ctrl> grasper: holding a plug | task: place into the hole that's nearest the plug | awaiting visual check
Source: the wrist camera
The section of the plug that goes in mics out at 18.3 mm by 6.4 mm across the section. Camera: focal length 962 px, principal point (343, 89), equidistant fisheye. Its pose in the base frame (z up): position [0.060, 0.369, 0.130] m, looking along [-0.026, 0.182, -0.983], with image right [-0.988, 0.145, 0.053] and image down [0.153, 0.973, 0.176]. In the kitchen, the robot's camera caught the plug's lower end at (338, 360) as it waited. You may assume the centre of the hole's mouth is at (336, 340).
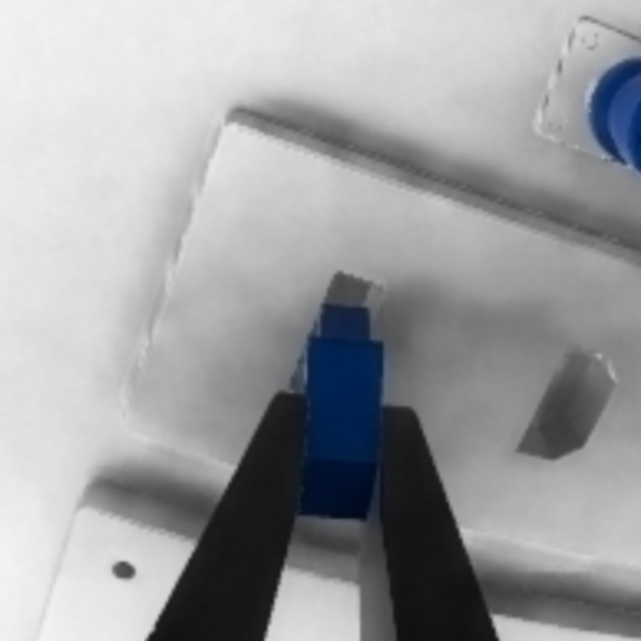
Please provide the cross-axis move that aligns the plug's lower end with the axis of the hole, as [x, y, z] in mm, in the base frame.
[-0.2, -2.0, 0.0]
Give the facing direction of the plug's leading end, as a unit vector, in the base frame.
[-0.08, -0.16, -0.98]
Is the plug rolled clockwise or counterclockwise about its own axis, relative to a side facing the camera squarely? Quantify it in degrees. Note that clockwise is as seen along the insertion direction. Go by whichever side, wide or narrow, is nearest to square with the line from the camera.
clockwise, 5 degrees
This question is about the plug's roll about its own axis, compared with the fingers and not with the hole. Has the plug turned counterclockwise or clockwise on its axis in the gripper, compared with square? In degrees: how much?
counterclockwise, 2 degrees
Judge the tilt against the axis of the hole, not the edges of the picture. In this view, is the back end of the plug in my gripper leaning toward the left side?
Yes
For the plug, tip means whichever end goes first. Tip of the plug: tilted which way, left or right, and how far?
4° to the right
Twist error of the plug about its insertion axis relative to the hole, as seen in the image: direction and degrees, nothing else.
counterclockwise 15°
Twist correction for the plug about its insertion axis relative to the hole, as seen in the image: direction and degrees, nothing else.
clockwise 15°
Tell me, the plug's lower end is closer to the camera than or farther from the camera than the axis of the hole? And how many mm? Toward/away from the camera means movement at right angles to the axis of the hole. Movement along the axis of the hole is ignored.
farther, 2.0 mm
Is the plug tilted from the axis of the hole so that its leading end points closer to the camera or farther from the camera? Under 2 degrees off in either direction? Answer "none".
closer
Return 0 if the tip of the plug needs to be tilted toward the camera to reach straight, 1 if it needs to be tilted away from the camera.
1
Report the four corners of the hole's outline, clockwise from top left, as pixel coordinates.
(336, 270), (387, 287), (337, 405), (287, 389)
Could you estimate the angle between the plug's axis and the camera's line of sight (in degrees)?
36 degrees
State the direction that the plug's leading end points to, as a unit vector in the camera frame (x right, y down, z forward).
[0.01, -0.34, 0.94]
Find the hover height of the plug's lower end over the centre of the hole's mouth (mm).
2.5 mm
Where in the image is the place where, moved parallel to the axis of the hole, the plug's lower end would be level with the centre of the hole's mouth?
(337, 352)
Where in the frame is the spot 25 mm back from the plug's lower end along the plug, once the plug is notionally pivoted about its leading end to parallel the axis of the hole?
(349, 455)
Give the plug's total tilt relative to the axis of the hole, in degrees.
10 degrees
